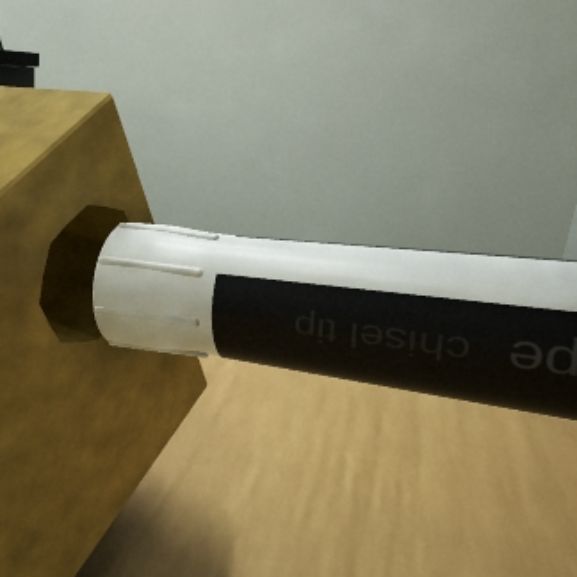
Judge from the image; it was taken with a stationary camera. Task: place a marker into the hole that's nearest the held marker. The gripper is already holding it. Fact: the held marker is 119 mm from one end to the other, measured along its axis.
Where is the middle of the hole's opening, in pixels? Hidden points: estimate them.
(93, 275)

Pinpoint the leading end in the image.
(122, 283)

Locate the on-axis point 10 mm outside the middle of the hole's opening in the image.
(141, 290)

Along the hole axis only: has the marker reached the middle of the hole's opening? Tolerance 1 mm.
no

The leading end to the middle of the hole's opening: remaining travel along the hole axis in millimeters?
7 mm

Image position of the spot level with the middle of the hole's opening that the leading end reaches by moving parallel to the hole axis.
(91, 273)

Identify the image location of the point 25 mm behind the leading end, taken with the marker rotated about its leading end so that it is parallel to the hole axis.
(270, 329)

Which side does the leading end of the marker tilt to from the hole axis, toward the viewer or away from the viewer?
toward

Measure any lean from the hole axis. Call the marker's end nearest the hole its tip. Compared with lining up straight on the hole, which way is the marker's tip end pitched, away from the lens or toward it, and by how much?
Toward the lens, 8°

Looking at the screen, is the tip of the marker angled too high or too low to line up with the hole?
Too low

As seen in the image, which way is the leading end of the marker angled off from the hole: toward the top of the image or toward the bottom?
bottom

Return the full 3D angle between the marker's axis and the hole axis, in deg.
12°
